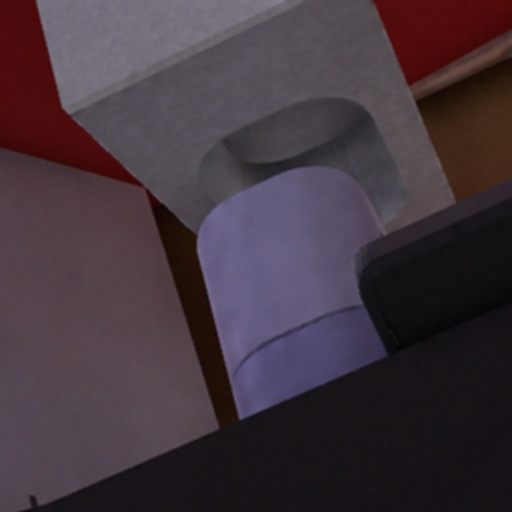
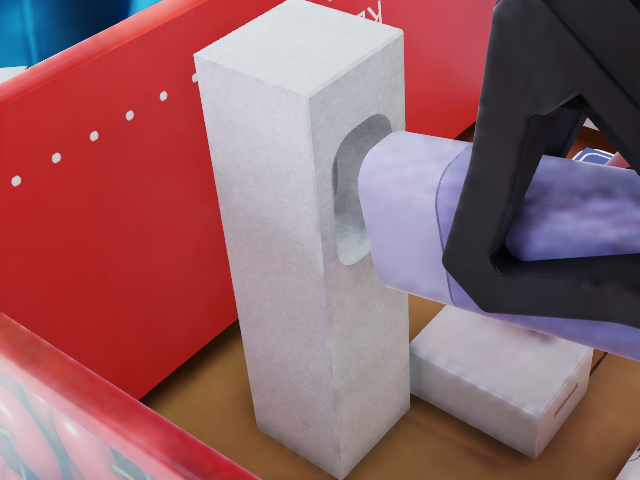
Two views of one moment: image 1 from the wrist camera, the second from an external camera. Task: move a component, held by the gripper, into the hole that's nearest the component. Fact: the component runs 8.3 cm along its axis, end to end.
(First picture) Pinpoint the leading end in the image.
[310, 263]
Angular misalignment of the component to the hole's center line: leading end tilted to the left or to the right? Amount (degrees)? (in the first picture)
0 degrees
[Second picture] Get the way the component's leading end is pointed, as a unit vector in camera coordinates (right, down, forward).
[-0.76, -0.21, 0.62]
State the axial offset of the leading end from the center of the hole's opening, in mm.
11 mm
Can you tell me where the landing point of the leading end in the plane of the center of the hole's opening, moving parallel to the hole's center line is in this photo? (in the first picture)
[286, 195]
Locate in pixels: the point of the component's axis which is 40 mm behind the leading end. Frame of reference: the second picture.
[555, 247]
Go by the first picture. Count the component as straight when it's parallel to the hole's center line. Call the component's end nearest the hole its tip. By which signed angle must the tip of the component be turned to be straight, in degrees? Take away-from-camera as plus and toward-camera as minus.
-10°
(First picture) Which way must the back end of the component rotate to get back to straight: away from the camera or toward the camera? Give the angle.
Away from the camera, 10°
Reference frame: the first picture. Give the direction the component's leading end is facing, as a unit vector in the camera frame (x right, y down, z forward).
[-0.27, -0.78, 0.56]
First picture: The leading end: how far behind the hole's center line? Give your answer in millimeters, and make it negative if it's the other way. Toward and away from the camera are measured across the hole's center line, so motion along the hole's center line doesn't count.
-1
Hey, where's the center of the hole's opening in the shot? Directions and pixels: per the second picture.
[364, 191]
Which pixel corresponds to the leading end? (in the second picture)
[393, 210]
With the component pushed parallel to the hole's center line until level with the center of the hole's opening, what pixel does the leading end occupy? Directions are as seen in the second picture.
[355, 194]
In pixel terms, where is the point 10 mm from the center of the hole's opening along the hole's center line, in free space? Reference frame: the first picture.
[334, 252]
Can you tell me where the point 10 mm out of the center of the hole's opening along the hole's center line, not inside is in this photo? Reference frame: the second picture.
[399, 205]
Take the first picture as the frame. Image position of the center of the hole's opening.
[311, 188]
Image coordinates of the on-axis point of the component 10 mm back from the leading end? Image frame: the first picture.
[331, 326]
